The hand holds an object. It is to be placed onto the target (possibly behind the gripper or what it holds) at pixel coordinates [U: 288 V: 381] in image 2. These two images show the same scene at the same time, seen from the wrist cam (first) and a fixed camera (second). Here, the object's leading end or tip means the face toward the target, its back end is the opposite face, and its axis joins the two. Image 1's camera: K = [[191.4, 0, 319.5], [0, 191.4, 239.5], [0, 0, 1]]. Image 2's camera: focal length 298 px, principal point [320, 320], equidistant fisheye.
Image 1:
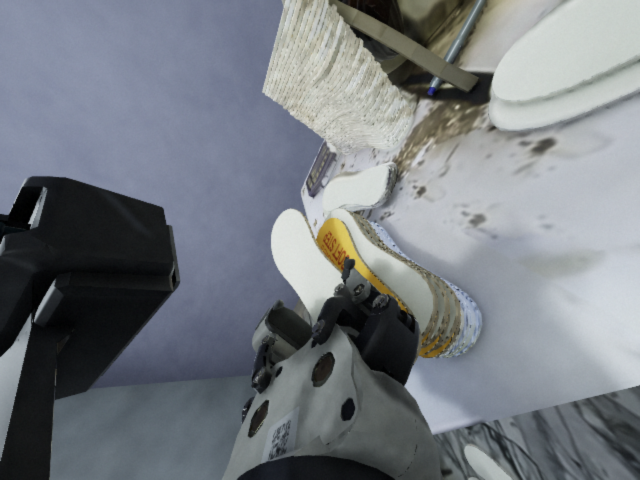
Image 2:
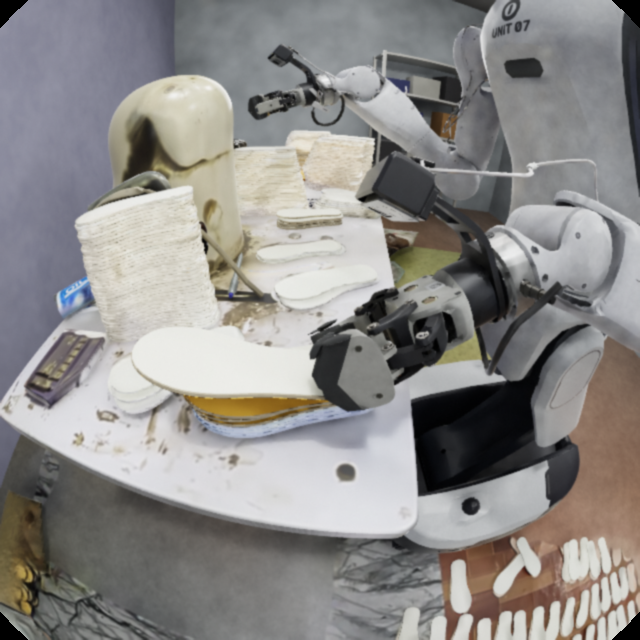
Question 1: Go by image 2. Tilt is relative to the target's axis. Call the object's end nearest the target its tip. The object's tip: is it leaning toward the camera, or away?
toward

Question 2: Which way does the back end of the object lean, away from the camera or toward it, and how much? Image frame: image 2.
Away from the camera, 7 degrees.

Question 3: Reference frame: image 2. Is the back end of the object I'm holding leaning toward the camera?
No.

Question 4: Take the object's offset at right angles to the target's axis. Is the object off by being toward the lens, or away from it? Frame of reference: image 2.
Toward the lens, 10.1 mm.

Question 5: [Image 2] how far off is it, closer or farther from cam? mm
closer, 10.1 mm

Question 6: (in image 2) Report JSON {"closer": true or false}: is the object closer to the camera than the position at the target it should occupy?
{"closer": true}

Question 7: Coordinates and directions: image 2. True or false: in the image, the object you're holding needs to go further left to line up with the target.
False

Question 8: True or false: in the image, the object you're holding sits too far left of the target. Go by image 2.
True

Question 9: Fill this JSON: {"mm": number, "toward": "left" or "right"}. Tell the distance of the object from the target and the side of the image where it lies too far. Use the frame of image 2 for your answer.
{"mm": 29.1, "toward": "left"}

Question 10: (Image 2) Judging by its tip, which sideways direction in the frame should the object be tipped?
Right
